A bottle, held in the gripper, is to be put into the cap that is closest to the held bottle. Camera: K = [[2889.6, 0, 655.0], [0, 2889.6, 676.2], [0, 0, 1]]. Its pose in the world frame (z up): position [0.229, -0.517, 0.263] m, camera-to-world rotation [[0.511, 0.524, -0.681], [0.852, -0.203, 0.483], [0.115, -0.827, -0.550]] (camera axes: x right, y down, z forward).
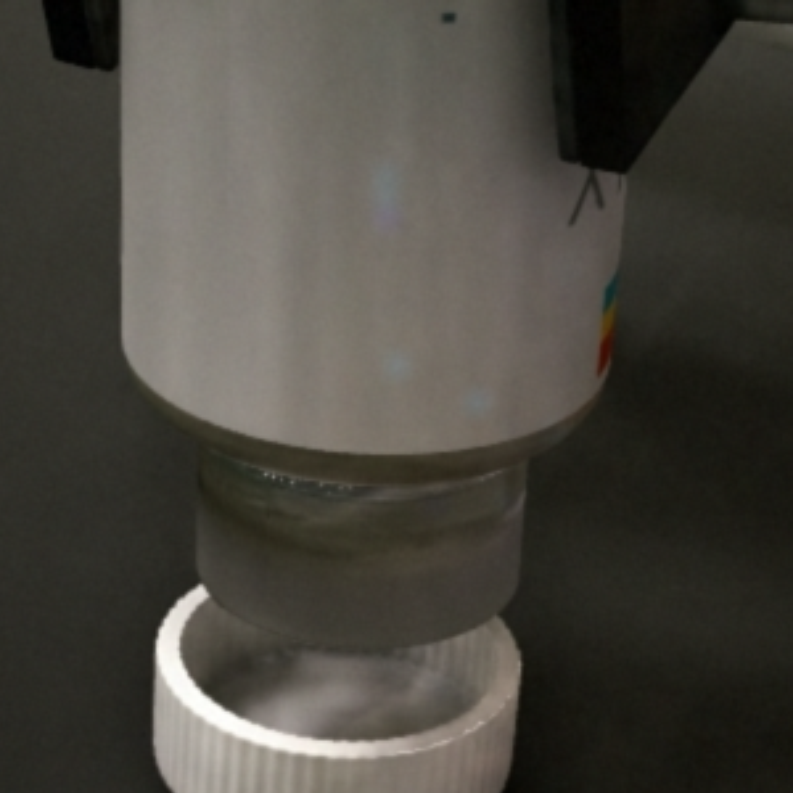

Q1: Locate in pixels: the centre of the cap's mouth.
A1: (339, 649)
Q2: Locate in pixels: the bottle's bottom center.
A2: (358, 565)
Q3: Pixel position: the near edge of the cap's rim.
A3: (333, 742)
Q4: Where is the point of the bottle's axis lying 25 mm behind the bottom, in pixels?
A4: (367, 357)
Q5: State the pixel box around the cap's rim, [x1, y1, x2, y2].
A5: [178, 565, 499, 742]
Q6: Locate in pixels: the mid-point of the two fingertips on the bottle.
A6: (302, 45)
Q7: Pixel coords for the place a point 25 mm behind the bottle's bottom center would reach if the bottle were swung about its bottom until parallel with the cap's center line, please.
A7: (372, 360)
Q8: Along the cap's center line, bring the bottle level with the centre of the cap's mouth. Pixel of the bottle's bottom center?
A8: (353, 637)
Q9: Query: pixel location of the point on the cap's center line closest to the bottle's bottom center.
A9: (344, 577)
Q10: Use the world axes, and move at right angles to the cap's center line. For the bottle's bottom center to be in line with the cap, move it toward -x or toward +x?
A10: +x
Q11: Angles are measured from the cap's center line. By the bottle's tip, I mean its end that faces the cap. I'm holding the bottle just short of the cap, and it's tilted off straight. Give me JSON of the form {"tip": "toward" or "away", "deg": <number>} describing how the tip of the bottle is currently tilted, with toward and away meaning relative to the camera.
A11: {"tip": "toward", "deg": 2}
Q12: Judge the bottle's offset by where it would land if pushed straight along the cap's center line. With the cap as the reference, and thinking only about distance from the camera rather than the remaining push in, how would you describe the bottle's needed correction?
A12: Closer to the camera
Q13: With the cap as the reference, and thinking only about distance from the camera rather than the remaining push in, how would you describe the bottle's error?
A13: Further from the camera than the target
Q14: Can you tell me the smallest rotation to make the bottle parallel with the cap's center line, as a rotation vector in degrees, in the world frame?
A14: [0, 2, 0]
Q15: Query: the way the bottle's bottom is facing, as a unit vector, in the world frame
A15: [0.04, 0.01, -1.00]
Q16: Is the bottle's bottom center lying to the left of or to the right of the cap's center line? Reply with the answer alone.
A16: Right
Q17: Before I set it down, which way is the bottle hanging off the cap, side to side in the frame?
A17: Right
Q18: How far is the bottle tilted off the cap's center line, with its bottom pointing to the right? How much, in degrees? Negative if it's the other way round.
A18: 1
